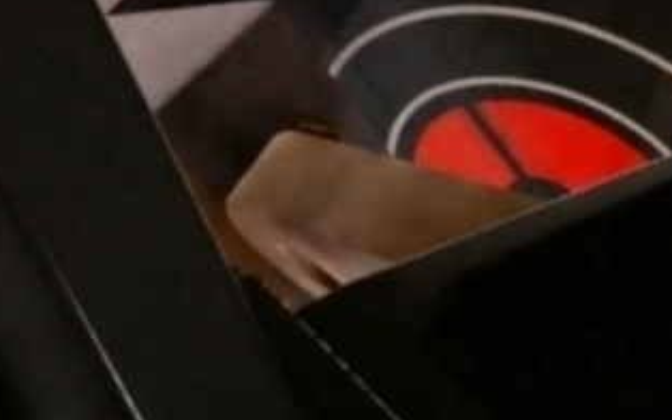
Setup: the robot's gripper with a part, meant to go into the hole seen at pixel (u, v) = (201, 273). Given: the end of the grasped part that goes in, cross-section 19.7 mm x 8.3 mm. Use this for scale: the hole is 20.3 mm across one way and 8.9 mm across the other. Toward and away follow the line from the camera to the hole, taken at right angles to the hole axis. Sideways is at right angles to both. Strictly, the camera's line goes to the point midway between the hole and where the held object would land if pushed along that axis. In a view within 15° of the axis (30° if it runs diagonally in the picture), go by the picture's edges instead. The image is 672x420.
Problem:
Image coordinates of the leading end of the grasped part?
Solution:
x=280, y=214

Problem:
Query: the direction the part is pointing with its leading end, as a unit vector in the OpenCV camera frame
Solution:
[-0.65, -0.01, 0.76]

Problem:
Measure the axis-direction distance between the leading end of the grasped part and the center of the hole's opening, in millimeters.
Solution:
6.3

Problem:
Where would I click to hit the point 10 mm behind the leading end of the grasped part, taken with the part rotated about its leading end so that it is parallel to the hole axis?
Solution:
x=332, y=225

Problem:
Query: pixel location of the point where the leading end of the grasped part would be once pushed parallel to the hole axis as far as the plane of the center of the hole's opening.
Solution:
x=251, y=207

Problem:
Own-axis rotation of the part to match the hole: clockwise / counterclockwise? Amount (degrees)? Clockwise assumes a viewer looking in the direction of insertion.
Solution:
8° clockwise

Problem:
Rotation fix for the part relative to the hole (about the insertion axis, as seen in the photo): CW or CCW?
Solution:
CW

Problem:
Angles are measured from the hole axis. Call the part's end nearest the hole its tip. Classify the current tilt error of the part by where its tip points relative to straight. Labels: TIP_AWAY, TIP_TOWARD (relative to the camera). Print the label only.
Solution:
TIP_TOWARD

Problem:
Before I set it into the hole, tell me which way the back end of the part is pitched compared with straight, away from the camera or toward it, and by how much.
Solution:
Away from the camera by 6°

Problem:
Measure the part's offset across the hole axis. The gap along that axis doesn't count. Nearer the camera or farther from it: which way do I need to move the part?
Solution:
Nearer the camera.

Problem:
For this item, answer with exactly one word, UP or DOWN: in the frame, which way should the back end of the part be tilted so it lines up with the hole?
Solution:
UP

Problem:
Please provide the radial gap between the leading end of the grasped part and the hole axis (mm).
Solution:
7.9
